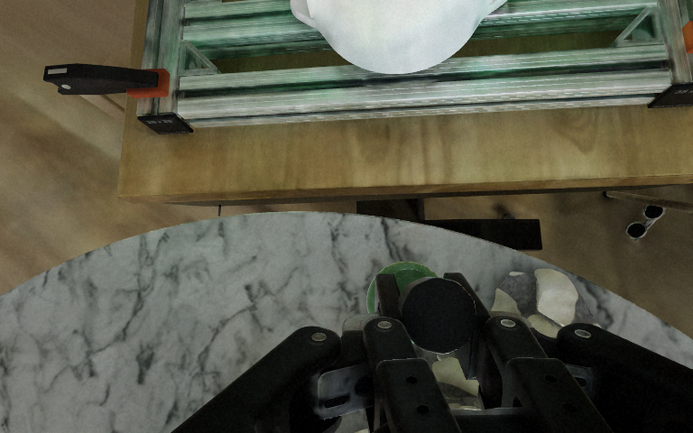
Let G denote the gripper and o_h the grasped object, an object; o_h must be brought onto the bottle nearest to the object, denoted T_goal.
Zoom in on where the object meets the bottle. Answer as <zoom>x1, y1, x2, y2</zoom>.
<zoom>360, 250, 480, 370</zoom>
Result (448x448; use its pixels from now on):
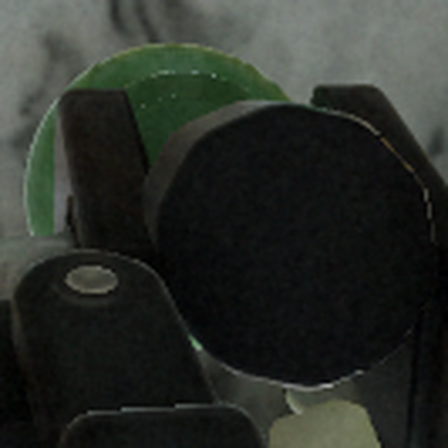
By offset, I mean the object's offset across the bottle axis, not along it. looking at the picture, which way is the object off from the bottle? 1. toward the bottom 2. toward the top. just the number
1
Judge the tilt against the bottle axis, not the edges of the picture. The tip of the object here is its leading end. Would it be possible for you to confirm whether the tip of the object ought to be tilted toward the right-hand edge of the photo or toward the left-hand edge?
It ought to be tilted toward the right-hand edge.
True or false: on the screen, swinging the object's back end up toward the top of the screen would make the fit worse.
False
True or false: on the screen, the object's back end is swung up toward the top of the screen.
False
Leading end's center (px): (261, 228)
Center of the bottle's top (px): (188, 188)
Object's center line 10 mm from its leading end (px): (284, 241)
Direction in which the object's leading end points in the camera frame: [0.01, 0.11, 0.99]
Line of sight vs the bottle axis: 1°
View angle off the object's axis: 12°
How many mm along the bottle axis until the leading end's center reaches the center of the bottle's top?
Can't tell exactly when looking along the axis: roughly 22 to 41 mm. A look from the side would help.
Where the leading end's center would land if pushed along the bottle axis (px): (241, 224)
